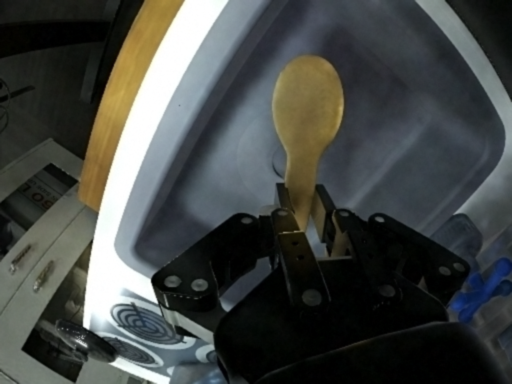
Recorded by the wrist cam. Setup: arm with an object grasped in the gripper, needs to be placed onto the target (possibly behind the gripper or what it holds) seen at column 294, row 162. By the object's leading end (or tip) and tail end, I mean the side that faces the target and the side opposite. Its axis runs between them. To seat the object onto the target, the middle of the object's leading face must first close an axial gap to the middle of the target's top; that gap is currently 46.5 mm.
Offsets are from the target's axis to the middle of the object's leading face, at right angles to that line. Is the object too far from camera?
No
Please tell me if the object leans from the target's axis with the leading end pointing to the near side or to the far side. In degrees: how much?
2° to the far side
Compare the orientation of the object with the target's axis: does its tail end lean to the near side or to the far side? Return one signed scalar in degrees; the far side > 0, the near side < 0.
-2
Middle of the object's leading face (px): (297, 183)
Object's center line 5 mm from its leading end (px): (298, 187)
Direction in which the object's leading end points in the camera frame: [0.05, -0.49, 0.87]
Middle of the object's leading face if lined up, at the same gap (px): (299, 192)
